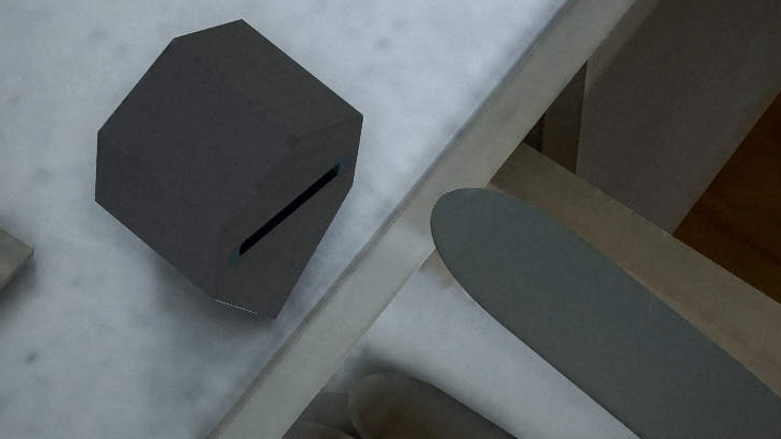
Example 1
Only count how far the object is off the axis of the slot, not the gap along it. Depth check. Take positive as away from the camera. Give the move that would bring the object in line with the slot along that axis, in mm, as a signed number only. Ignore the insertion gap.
-5.5
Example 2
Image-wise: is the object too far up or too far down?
Too far up
